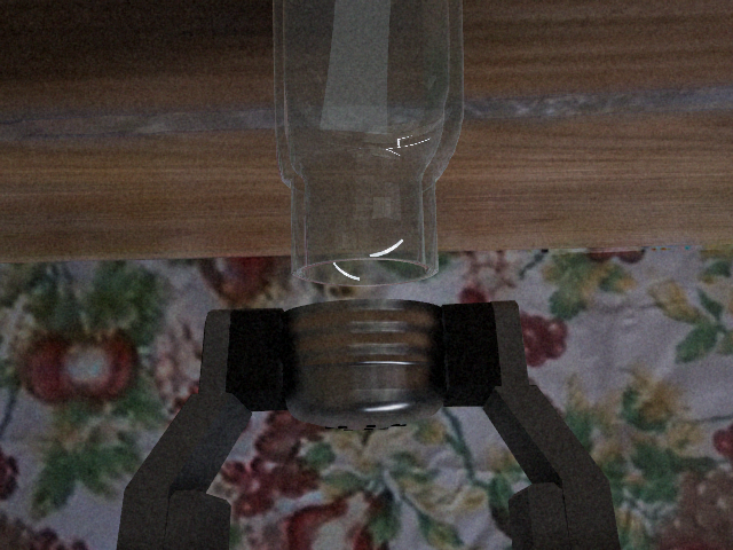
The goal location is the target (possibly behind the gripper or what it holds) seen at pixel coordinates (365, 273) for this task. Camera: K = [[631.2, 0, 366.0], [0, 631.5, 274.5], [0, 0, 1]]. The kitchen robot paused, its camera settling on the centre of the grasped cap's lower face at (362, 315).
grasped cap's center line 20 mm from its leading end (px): (365, 416)
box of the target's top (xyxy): [291, 256, 438, 286]
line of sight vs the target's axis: 79°
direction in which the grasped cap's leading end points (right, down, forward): [-0.04, -0.97, 0.24]
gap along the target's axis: 8.7 mm
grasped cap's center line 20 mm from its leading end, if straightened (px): (364, 416)
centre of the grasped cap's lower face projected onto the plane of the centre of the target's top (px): (361, 273)
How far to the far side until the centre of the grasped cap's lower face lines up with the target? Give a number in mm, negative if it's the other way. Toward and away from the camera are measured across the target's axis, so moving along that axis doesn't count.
+0.3
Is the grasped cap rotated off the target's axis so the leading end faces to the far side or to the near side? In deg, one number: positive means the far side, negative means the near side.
+2
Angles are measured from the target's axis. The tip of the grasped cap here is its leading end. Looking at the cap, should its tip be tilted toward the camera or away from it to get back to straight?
toward
